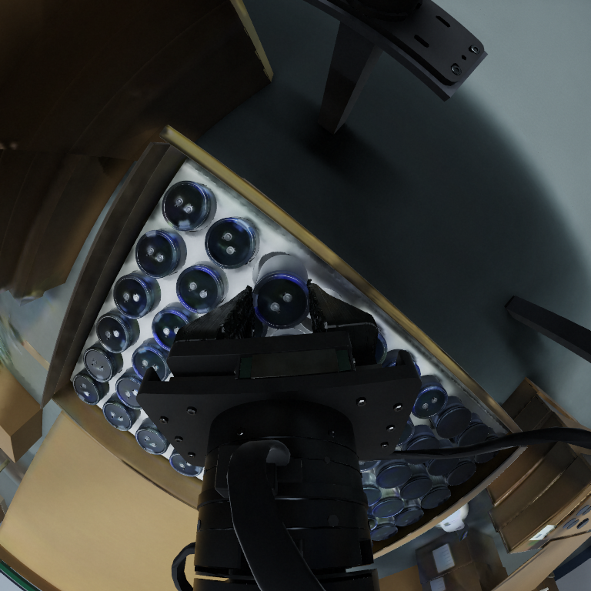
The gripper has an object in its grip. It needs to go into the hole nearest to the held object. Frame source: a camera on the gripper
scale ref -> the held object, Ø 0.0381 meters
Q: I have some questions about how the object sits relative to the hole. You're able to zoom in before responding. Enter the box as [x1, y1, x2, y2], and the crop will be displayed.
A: [220, 220, 330, 330]
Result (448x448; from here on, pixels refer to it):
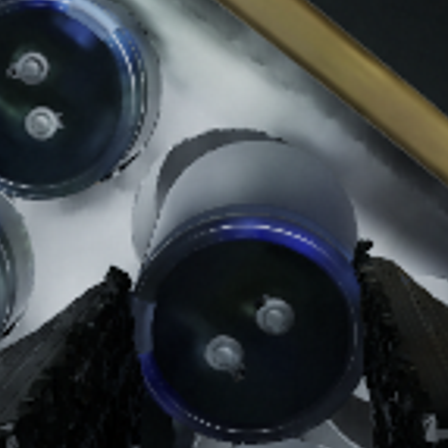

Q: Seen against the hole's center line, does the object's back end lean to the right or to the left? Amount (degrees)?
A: Right, 1°

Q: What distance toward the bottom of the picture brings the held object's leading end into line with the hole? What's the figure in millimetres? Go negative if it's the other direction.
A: 0

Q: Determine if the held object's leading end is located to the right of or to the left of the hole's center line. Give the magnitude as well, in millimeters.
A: Right, 5 mm

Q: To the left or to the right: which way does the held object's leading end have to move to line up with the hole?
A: Left

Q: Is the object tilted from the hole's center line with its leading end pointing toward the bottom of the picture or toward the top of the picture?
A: Up

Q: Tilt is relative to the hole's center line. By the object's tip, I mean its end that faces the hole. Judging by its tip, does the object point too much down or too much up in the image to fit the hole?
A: up
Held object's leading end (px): (257, 236)
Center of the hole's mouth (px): (232, 229)
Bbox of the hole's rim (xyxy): [132, 129, 332, 325]
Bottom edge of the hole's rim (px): (234, 327)
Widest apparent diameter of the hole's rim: 202 px
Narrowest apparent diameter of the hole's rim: 195 px
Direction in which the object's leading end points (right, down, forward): [-0.01, -0.37, 0.93]
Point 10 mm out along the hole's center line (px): (229, 239)

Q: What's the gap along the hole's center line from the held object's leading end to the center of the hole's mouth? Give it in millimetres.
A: Unclear when looking along the axis: about 0 to 11 mm. A side view would settle it.
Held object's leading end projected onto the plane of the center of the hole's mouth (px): (258, 231)
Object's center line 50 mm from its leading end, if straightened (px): (243, 301)
